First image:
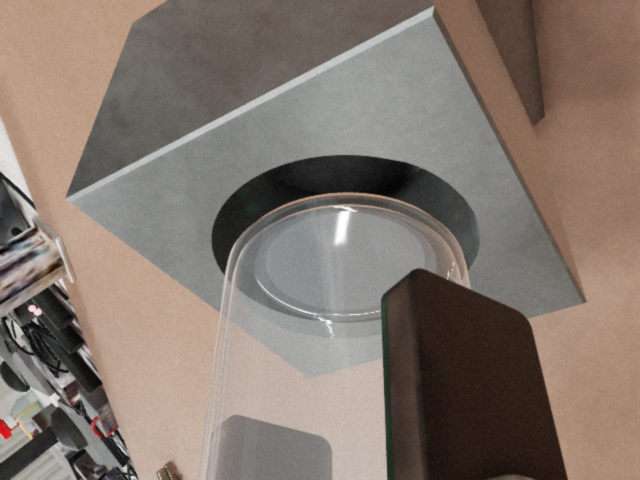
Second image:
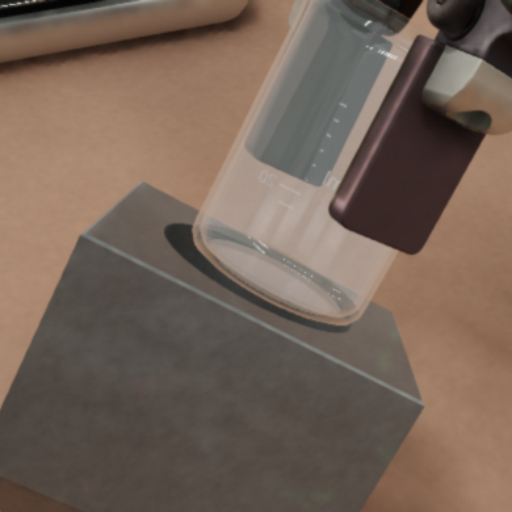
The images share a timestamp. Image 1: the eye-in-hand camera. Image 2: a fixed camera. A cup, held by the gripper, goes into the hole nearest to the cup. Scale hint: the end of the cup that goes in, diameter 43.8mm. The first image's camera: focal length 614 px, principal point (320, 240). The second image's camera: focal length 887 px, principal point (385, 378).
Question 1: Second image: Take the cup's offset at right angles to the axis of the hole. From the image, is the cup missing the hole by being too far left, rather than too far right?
No
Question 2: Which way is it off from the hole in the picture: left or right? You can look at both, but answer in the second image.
Right
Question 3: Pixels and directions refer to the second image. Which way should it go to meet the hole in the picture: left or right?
Left
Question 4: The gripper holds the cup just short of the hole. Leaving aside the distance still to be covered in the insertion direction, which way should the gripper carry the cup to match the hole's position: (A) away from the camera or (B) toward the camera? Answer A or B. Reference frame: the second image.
A
